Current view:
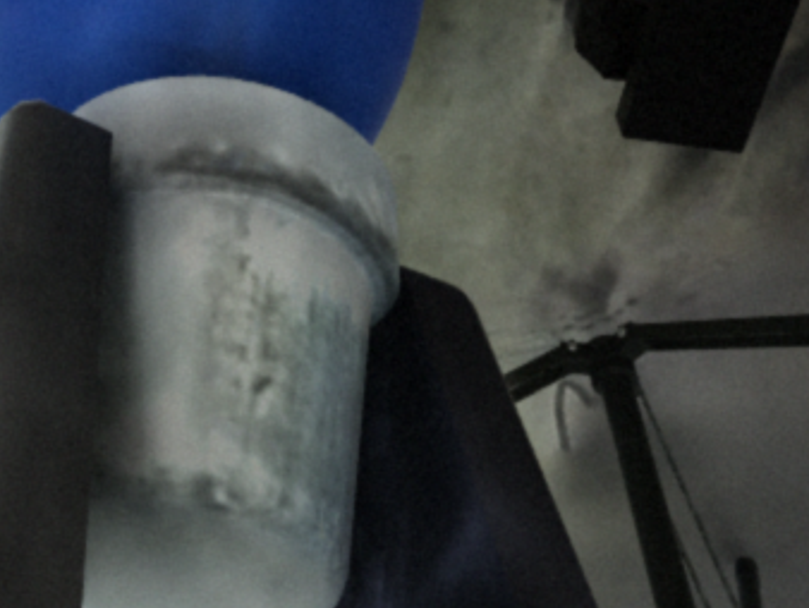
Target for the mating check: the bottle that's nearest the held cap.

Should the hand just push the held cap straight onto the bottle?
Not yet. Tilt the held cap's back end 10° towards the camera, pivoting on its leading end. Move the held cap 4 mm left. Then slide it straight on.
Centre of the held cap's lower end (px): (217, 195)
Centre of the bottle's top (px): (170, 144)
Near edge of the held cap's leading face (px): (235, 74)
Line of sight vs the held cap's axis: 54°
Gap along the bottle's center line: 4 mm
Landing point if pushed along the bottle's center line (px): (221, 154)
